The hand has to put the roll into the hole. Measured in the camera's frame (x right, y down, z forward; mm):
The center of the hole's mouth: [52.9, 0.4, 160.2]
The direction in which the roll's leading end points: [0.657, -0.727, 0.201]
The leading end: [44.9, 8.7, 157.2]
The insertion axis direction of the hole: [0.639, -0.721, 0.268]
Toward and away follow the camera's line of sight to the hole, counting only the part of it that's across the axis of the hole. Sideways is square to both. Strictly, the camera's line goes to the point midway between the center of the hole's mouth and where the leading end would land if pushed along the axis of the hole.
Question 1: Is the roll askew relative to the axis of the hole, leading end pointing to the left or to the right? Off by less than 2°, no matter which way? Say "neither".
neither

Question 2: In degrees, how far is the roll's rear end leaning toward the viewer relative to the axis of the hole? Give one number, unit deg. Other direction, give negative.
-4

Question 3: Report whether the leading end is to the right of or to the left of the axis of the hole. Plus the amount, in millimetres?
left, 1 mm
